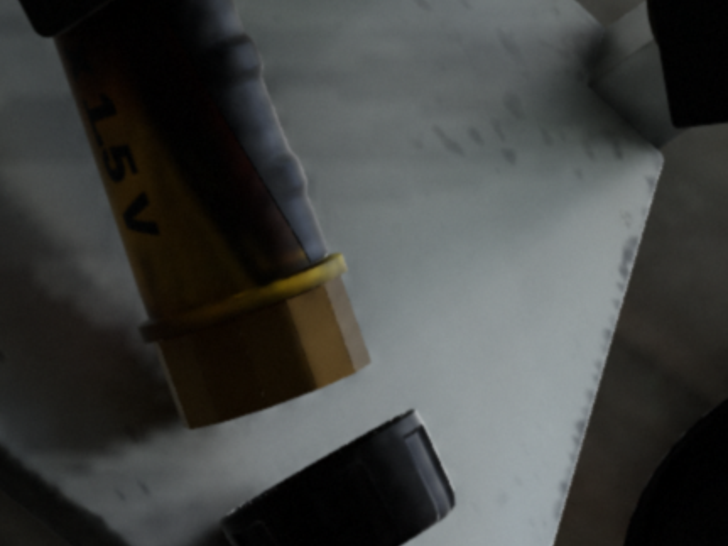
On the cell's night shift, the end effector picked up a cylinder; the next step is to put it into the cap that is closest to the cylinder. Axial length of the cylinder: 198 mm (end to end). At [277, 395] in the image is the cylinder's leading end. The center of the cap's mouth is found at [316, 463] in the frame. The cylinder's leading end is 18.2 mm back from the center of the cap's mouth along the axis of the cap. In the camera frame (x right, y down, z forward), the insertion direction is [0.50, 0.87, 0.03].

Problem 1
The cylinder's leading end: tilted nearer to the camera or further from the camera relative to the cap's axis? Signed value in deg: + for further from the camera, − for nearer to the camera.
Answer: +6

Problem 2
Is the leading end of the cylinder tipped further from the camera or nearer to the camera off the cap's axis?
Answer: further
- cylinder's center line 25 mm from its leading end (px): [240, 293]
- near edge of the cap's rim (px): [317, 465]

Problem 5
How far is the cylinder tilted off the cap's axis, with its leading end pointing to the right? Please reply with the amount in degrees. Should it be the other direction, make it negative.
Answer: -10

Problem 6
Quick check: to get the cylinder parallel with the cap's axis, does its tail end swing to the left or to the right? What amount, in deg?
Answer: 10° left
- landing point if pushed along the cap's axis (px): [316, 463]
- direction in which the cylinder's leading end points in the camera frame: [0.33, 0.93, 0.12]
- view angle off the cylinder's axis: 85°
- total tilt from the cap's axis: 11°
